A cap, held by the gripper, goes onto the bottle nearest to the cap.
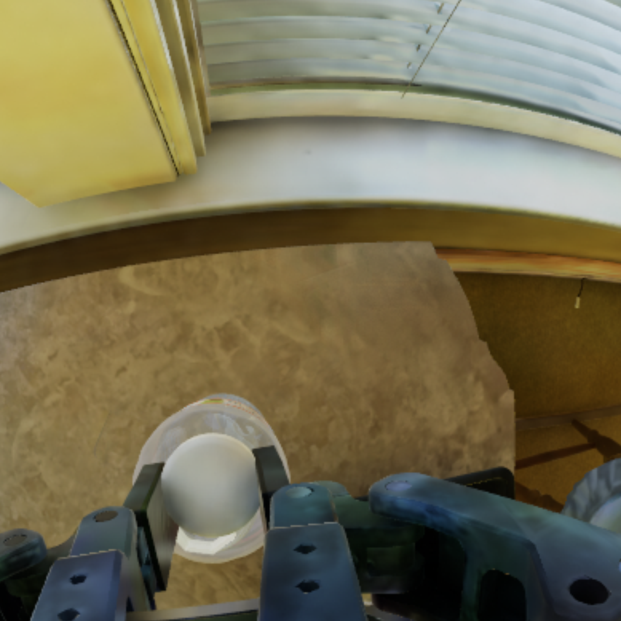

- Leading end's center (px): [212, 482]
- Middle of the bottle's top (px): [202, 520]
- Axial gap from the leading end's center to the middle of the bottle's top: 6.1 mm
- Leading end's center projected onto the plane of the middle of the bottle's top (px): [214, 477]
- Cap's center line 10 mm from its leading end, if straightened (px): [210, 491]

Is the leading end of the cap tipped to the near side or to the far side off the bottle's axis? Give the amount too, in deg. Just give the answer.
Far side, 4 deg

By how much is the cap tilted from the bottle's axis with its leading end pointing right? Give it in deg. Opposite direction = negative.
0

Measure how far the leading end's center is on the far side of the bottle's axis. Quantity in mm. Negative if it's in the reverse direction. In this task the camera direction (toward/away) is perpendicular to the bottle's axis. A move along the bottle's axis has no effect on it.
-14.2

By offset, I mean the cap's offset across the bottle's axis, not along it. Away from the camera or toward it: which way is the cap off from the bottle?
toward
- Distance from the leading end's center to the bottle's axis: 14.2 mm
